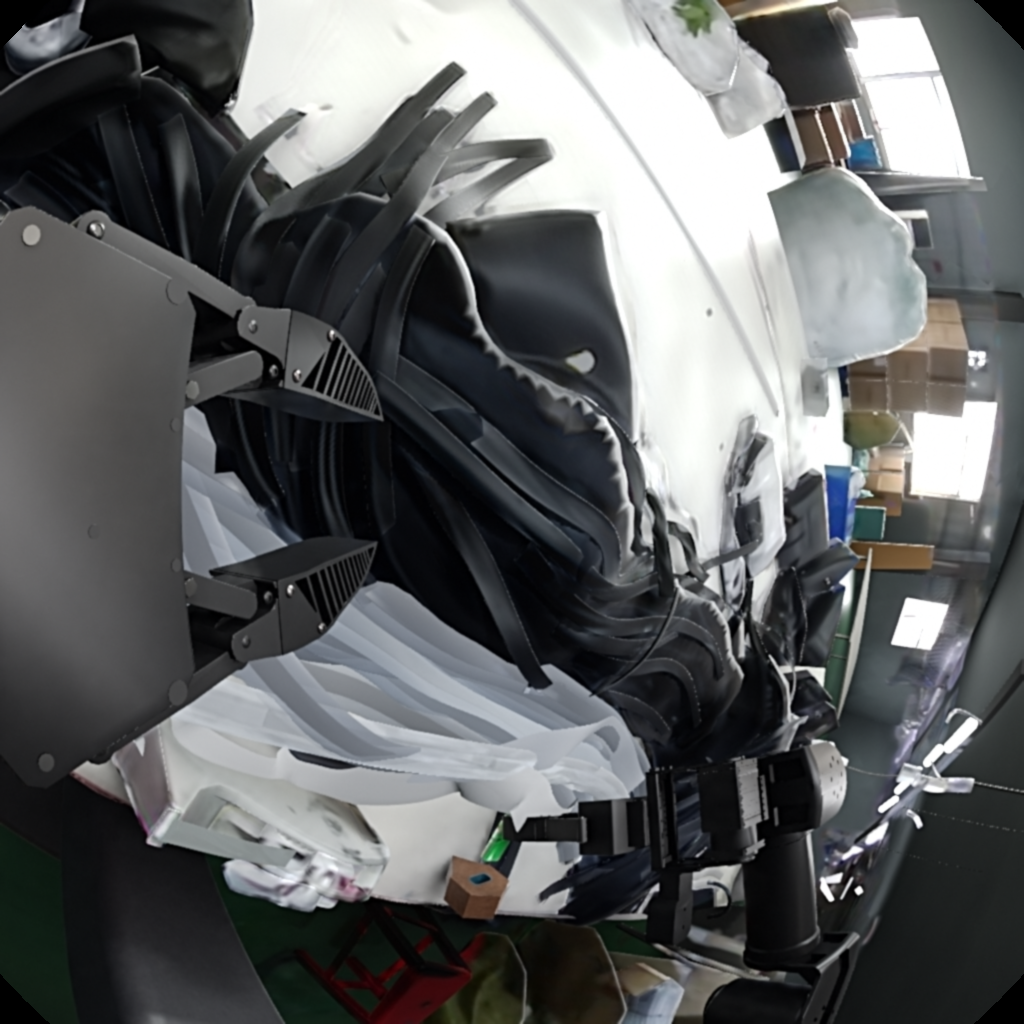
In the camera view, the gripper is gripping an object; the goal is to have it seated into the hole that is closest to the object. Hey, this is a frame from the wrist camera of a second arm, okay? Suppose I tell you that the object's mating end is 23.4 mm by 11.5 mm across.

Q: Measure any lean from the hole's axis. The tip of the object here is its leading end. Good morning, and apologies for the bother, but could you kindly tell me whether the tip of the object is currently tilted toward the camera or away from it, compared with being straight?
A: Toward
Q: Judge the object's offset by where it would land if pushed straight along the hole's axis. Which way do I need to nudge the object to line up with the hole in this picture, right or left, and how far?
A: Left, 1.8 mm
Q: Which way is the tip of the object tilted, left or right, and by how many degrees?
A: Left, 11 degrees
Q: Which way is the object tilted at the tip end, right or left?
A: Left
